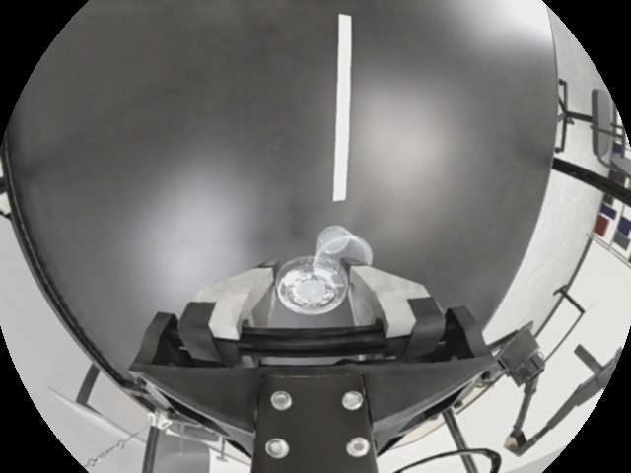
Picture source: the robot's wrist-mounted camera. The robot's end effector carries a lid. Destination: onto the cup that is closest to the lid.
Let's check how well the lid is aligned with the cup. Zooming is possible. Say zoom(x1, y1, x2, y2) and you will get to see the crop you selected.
zoom(220, 160, 420, 360)
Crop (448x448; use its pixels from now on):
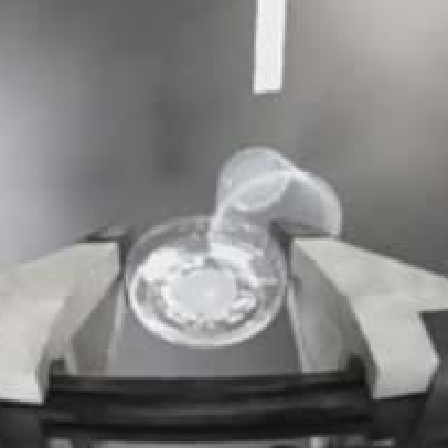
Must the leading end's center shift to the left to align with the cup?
no
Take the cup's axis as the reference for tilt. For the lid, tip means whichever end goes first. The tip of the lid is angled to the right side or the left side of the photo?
It is angled to the right side.
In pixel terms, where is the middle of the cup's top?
(277, 232)
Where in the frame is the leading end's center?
(206, 280)
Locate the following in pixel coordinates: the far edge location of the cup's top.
(289, 282)
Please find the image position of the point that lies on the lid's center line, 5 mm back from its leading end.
(206, 292)
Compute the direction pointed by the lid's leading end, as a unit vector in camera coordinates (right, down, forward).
[-0.02, -0.51, 0.86]
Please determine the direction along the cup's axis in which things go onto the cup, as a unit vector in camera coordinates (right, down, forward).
[-0.13, -0.46, 0.88]
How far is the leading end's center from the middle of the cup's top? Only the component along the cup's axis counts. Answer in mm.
15 mm
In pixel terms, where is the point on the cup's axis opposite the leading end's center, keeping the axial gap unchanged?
(289, 261)
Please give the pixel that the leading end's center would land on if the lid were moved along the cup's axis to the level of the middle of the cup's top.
(200, 250)
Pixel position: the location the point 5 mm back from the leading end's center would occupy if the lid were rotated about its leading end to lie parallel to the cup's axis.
(208, 292)
